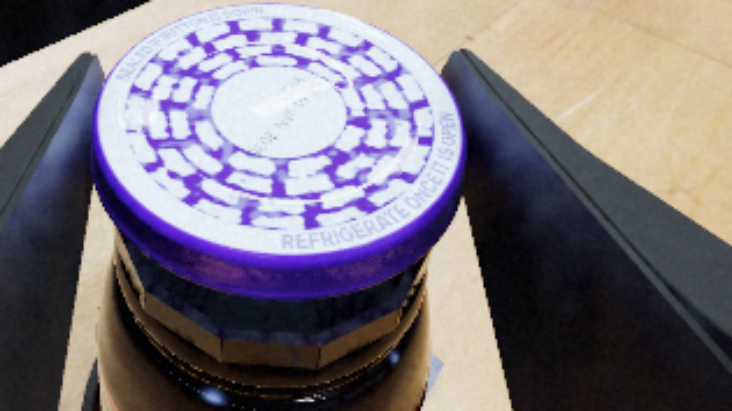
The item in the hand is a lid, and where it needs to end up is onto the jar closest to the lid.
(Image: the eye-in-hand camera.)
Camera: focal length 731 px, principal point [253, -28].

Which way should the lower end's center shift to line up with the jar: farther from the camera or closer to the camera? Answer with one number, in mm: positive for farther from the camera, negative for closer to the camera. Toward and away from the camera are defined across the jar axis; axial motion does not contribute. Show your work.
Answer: Lower end at [276, 138], jar at [274, 199]
Gap along the axis ≈ 15.2 mm
Pushed straight on, it lands at [271, 196]
Its miss has a component of 1.9 px farther from the camera
Scale that way ≈ 4.02 px/mm
Offset = 1.9 / 4.02 = 0.5 mm
So: -0.5
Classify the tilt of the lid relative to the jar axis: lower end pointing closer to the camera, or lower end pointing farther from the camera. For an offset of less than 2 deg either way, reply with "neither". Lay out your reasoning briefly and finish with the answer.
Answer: If it were straight, the lid would be seen about 47° from end-on
It's seen about 46° from end-on
Its tail end leans 47 - 46 = 1° closer to the camera, so its lower end points farther from the camera
So: neither
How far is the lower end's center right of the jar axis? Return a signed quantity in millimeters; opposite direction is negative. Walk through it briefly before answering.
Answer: Lower end at [276, 138], jar at [274, 199]
Gap along the axis ≈ 15.2 mm
Pushed straight on, it lands at [271, 196]
Its miss has a component of 3.3 px left
Scale that way ≈ 5.21 px/mm
Offset = 3.3 / 5.21 = 0.6 mm
So: -0.6
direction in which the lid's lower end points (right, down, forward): [-0.03, 0.85, 0.52]
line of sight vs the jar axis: 42 deg
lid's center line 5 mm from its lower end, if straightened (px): [278, 117]
